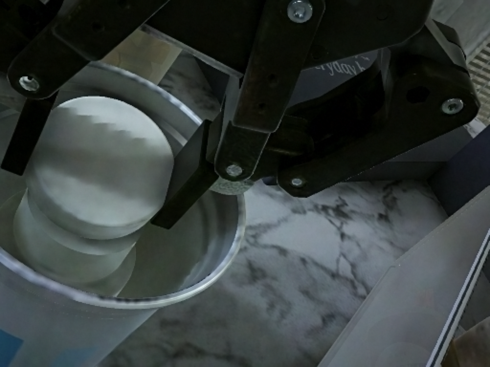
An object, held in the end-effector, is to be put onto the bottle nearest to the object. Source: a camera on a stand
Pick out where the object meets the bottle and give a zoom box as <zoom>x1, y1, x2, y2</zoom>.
<zoom>0, 50, 250, 300</zoom>
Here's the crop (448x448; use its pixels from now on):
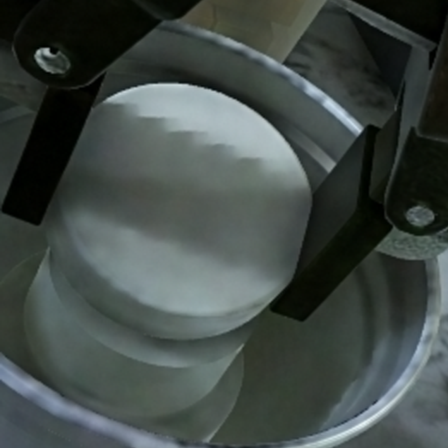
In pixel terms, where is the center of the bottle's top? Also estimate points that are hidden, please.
[161, 275]
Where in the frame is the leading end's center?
[174, 222]
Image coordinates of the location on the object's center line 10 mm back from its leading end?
[189, 200]
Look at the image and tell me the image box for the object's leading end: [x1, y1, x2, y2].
[42, 113, 290, 340]
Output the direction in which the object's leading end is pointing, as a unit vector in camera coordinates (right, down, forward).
[-0.48, 0.38, 0.79]
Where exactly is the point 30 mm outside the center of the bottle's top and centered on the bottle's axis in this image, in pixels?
[220, 171]
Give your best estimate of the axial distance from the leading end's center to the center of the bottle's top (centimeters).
0.69
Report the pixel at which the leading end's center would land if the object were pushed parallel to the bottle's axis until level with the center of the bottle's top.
[162, 244]
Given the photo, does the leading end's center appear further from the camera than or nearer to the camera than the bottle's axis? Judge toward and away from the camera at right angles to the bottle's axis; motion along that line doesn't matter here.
further
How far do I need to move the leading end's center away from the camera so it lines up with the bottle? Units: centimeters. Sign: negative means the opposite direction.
-0.72
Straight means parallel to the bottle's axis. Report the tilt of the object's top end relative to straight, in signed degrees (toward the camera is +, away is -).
+17°
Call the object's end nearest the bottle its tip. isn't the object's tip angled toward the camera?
no
